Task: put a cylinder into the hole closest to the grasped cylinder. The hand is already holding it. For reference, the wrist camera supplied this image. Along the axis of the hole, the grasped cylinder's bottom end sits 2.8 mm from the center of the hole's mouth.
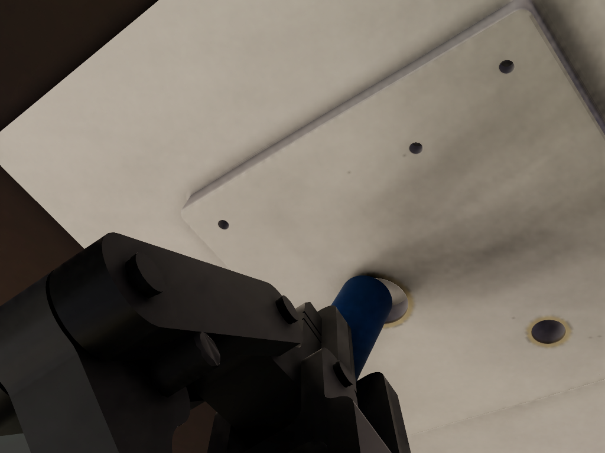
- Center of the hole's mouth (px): (377, 301)
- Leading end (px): (366, 298)
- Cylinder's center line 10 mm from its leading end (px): (357, 316)
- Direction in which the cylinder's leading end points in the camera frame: [0.35, -0.42, 0.84]
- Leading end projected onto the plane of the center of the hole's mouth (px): (368, 292)
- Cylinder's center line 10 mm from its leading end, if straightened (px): (361, 321)
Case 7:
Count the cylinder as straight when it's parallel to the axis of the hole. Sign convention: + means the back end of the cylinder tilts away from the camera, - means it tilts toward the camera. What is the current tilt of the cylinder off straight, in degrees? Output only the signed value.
-8
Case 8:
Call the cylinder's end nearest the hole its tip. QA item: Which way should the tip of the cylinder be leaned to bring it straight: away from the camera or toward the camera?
The tip should be leaned 8° toward the camera.
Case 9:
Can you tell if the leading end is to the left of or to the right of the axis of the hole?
Left
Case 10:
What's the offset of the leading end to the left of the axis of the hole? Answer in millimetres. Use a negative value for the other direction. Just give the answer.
3
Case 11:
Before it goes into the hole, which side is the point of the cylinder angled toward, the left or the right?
It's angled toward the right.
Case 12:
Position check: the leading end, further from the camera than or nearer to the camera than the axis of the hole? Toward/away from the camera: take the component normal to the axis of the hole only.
Nearer
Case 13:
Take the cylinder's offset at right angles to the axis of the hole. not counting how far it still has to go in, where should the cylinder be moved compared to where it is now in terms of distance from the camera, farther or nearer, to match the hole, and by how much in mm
farther, 3 mm
